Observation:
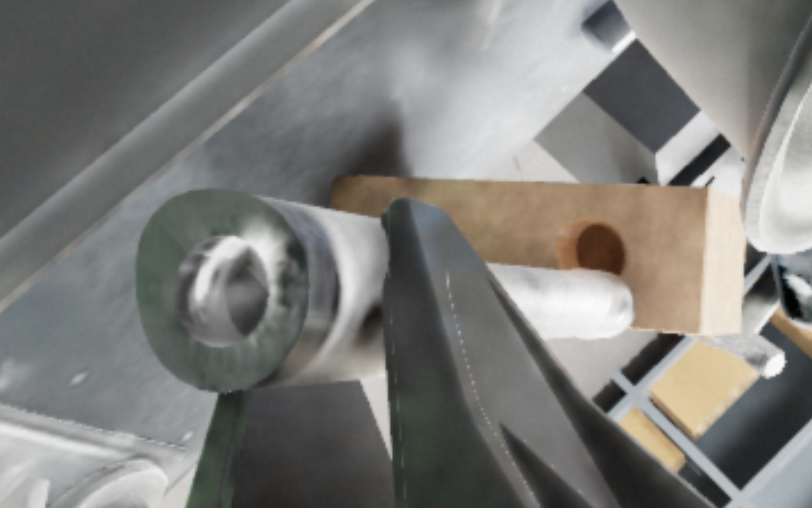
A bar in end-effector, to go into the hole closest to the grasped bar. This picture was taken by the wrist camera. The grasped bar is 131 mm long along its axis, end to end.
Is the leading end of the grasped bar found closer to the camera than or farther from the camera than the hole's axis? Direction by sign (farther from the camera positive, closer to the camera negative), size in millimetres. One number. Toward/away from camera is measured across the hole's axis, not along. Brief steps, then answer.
Leading end at [601, 302], hole at [588, 253]
Gap along the axis ≈ 2.9 mm
Pushed straight in, it lands at [606, 302]
Its miss has a component of 22.0 px closer to the camera
Scale that way ≈ 4.62 px/mm
Offset = 22.0 / 4.62 = 4.8 mm
So: -4.8

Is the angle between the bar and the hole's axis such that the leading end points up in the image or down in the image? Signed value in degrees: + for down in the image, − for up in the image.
1

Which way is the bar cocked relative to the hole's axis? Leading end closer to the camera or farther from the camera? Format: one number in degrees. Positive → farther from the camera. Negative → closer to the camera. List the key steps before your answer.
If it were straight, the bar would be seen about 20° from end-on
It's seen about 15° from end-on
Its back end leans 20 - 15 = 5° closer to the camera, so its leading end points farther from the camera
So: 5
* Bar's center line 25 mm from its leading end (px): [565, 301]
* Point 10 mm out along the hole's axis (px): [570, 250]
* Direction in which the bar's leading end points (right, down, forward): [0.36, 0.10, 0.93]
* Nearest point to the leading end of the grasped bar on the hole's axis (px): [583, 252]
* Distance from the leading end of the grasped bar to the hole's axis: 10.9 mm
